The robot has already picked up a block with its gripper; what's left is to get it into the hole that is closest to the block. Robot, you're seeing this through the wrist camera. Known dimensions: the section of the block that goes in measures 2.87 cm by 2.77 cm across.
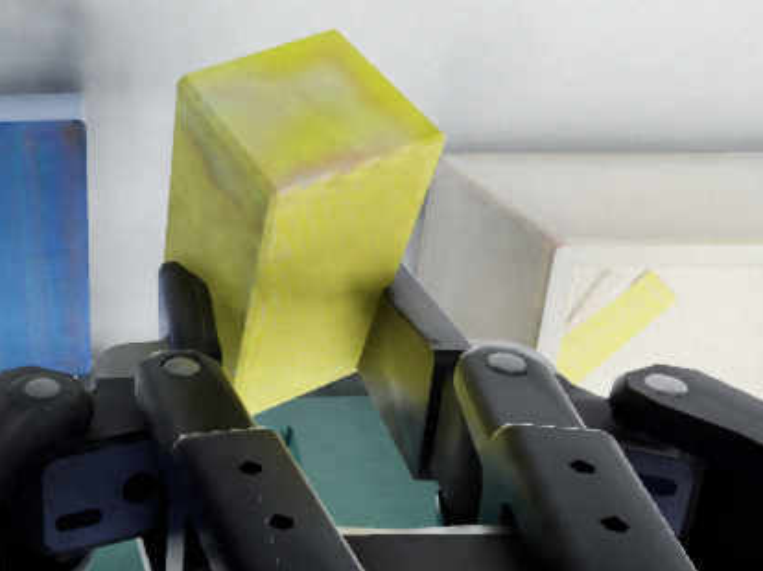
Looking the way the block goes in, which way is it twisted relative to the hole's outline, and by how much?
Counterclockwise, 23°

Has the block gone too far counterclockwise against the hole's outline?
Yes

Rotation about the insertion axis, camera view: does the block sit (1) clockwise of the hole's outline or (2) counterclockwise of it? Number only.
2

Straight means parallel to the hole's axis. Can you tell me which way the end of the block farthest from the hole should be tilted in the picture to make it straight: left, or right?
Left

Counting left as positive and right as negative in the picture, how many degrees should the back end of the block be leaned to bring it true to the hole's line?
3°

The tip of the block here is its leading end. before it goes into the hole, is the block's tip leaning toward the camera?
no

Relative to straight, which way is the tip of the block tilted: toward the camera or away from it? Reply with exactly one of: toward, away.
away

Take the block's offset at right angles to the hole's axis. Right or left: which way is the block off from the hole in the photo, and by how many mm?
Right, 1.9 mm

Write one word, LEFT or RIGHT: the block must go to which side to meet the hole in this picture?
LEFT

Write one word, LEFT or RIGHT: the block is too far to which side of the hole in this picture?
RIGHT
